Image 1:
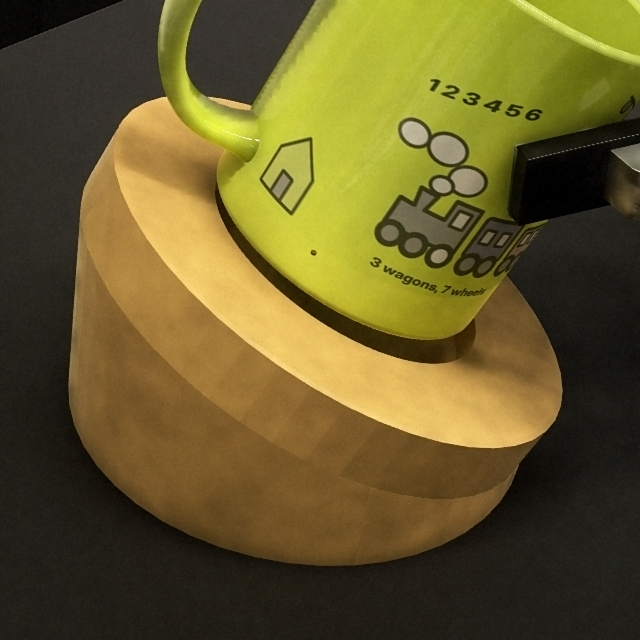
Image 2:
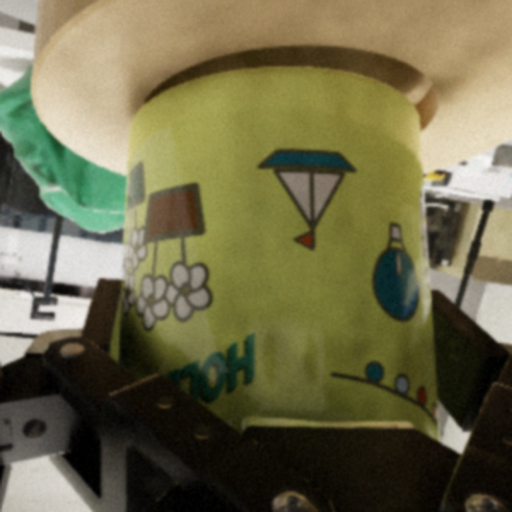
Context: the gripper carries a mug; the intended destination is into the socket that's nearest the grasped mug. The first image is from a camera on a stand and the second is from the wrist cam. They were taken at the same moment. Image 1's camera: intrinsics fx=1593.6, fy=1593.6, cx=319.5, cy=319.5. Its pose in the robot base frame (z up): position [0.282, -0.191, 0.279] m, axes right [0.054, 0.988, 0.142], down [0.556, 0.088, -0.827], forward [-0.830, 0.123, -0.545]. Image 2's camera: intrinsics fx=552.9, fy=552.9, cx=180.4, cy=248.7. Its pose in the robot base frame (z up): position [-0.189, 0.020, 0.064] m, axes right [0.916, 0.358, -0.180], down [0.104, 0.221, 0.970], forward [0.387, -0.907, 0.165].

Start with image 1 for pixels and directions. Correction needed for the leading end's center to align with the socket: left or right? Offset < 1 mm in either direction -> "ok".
Right

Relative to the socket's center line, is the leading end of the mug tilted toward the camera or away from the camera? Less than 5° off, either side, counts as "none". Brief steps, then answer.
If it were straight, the mug would be seen about 66° from end-on
It's seen about 65° from end-on
Its back end leans 66 - 65 = 1° toward the camera, so its leading end points away from the camera
Answer: none

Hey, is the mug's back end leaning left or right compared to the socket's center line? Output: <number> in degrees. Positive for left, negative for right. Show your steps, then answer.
Leading end at x=344, y=241
50 mm back along its center line: x=439, y=100
If it were straight, that would be at x=441, y=101
The difference has a component of 1.9 px left
At about 3.73 px/mm, that's 1.9 / 3.73 = 0.5 mm
Its back end leans asin(0.5 / 50) = 1° that way, so its leading end points right
Answer: 1
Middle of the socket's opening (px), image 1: x=348, y=257
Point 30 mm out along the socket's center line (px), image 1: x=405, y=175
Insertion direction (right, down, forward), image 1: [-0.52, 0.73, 0.45]
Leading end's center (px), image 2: x=268, y=133
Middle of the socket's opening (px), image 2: x=282, y=125
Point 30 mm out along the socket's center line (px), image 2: x=283, y=221
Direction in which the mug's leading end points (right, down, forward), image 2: [0.02, -0.98, 0.19]
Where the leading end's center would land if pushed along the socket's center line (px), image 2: x=268, y=126
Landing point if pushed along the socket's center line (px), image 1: x=340, y=247
